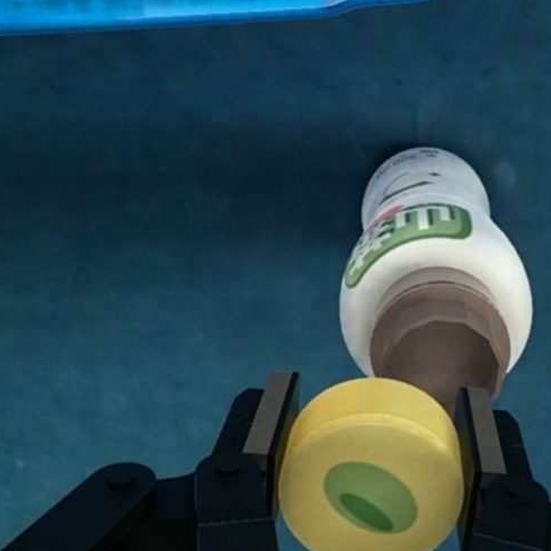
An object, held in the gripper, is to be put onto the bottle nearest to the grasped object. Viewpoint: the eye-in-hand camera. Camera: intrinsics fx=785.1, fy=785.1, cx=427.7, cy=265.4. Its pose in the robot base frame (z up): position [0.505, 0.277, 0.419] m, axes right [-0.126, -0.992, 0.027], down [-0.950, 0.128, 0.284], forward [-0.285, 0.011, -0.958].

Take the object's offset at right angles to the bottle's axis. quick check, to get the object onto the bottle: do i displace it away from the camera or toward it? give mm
toward the camera, 4 mm
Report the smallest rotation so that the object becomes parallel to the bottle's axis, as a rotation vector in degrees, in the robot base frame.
[0, 4, 0]
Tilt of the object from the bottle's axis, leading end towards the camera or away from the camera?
Towards
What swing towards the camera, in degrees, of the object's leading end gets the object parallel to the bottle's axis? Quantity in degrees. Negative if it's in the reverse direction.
-4.4
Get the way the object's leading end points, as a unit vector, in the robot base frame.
[0.08, -0.01, -1.00]
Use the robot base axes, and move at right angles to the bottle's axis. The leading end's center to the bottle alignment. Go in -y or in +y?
-y
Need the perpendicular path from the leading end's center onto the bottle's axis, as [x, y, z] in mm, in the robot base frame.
[1.8, -18.0, 0.0]
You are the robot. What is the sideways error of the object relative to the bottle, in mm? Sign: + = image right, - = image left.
-18 mm
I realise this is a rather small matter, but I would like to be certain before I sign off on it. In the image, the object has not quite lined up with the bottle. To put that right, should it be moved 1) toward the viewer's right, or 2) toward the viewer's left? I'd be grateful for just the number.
1
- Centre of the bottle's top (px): (442,373)
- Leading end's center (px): (374,450)
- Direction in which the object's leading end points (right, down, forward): [-0.03, -0.36, 0.93]
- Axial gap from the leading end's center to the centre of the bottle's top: 34 mm
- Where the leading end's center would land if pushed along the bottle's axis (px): (379,387)
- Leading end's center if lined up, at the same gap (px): (448,434)
